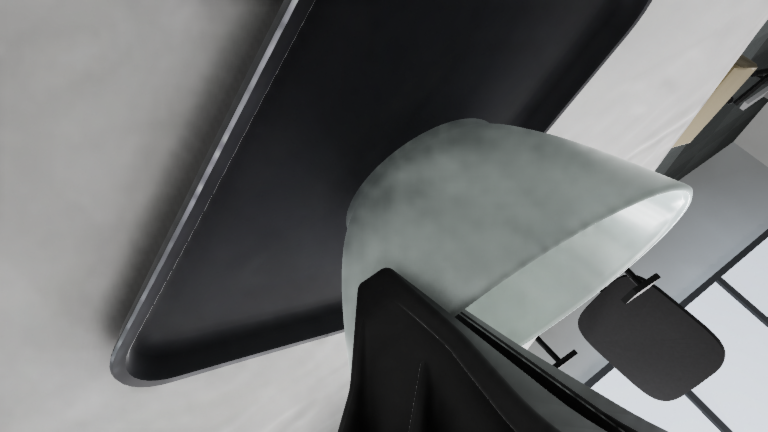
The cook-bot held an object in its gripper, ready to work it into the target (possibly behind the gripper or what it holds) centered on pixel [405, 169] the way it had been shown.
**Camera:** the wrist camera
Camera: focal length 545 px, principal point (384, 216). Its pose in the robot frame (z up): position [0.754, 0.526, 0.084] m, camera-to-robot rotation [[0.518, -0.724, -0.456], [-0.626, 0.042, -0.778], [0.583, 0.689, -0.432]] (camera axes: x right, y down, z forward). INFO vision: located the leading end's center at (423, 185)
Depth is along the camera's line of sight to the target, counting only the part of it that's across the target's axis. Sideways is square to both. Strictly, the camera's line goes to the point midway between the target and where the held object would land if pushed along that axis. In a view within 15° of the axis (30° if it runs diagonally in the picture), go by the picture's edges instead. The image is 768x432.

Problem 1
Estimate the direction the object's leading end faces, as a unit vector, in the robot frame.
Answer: [0.09, -0.05, -0.99]
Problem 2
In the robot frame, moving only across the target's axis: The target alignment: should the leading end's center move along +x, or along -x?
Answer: +x
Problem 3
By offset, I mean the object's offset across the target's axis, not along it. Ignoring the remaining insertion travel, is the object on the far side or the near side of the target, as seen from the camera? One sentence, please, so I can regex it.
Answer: It is on the far side.
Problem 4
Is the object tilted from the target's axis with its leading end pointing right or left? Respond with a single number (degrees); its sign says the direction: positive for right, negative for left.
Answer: 6
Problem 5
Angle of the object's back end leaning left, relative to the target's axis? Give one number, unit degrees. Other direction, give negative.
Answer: 6
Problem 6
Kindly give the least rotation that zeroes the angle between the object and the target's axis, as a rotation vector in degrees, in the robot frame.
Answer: [3, 5, 0]
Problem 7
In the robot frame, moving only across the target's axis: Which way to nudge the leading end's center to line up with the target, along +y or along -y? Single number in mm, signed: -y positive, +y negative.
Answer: -7
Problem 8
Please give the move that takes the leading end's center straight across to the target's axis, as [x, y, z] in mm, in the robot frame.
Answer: [2.0, 6.6, 0.0]
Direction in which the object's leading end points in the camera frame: [-0.50, -0.75, 0.43]
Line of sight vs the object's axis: 64°
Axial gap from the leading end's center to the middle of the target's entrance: 6 mm
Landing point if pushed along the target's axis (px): (413, 174)
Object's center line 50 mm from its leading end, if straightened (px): (521, 291)
